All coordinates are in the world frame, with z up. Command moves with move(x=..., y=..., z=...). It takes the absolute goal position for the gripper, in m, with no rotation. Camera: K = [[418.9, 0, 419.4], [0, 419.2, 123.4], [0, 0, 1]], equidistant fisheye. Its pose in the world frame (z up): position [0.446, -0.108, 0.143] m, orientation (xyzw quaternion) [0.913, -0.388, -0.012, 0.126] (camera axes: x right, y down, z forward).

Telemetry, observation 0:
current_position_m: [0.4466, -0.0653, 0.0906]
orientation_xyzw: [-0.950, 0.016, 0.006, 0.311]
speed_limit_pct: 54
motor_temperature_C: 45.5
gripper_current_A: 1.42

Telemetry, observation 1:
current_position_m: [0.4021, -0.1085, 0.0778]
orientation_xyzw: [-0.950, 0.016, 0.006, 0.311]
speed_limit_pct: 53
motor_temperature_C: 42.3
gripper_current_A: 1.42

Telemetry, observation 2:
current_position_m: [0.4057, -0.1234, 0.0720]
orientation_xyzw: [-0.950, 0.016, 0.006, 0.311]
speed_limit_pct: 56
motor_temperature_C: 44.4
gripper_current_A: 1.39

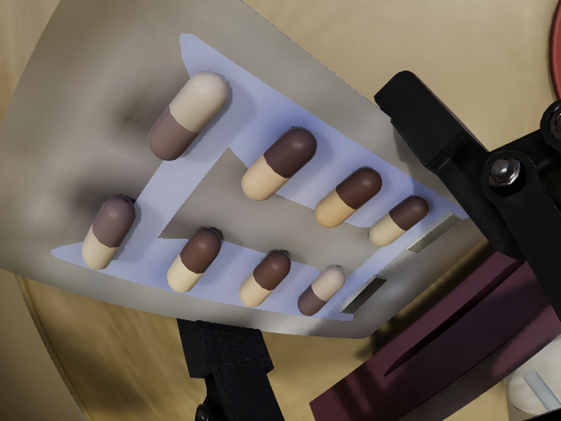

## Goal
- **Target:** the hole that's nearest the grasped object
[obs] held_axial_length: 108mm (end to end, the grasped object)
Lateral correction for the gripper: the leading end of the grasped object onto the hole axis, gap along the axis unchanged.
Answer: move(x=0.4032, y=-0.1292, z=0.0821)
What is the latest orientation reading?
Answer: [-0.950, 0.016, 0.006, 0.311]
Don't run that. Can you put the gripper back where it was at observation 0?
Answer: move(x=0.4466, y=-0.0653, z=0.0906)
